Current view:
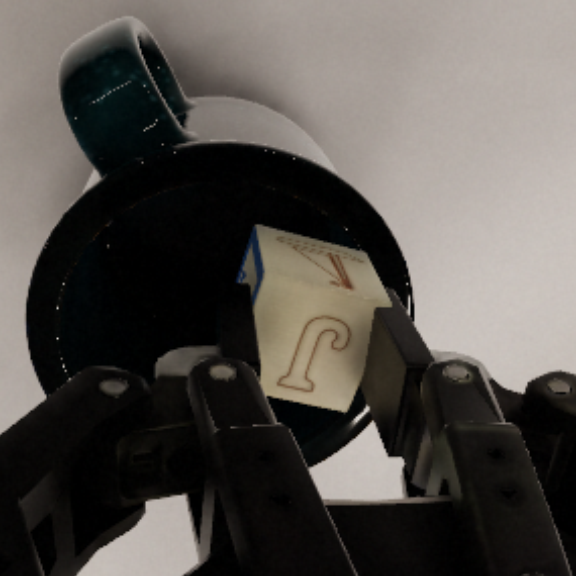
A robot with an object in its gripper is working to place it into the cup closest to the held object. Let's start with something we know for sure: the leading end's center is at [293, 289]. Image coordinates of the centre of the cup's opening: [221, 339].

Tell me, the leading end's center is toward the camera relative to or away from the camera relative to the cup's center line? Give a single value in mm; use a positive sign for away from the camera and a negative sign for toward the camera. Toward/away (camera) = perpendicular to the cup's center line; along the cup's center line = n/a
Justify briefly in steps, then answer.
Leading end at [293, 289], cup at [221, 339]
Gap along the axis ≈ 0.6 mm
Pushed straight in, it lands at [293, 288]
Its miss has a component of 37.9 px toward the camera
Scale that way ≈ 3.46 px/mm
Offset = 37.9 / 3.46 = 11.0 mm
Answer: -11.0
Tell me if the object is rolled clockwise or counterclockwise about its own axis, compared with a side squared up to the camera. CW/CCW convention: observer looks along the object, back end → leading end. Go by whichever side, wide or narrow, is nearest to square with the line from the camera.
clockwise
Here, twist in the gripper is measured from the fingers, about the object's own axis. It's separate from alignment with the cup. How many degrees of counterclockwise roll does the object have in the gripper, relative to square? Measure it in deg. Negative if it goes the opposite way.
-13
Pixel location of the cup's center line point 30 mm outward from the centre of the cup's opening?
[225, 402]
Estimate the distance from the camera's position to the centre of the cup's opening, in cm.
19.7 cm
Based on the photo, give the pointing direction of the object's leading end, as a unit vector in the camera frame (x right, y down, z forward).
[0.02, -0.32, 0.95]
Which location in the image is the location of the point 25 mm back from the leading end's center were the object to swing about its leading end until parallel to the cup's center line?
[306, 336]
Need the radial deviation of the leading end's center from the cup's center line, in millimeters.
23.1 mm
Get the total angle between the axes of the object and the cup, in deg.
1 degree
